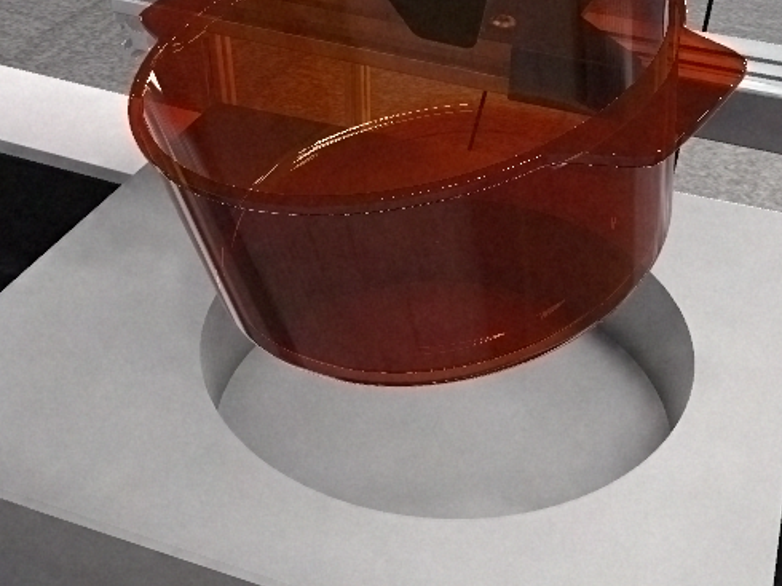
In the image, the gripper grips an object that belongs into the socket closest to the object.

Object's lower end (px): (438, 229)
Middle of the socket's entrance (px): (446, 328)
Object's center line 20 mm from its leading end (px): (418, 134)
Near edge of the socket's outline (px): (440, 518)
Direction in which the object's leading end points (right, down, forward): [0.19, 0.72, 0.67]
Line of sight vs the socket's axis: 50 degrees
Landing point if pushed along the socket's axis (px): (437, 267)
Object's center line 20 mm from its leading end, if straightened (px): (442, 128)
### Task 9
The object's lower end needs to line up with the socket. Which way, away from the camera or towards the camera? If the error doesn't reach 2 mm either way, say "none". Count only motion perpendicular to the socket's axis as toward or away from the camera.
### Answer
Towards
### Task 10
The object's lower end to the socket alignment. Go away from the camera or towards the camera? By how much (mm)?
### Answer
17.3 mm towards
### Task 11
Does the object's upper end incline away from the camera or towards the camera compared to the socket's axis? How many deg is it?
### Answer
4 degrees towards
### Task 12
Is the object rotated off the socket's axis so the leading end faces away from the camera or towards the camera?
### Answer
Away
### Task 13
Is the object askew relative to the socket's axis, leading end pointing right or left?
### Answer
Right
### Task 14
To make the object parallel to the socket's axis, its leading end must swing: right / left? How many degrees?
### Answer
11 degrees left
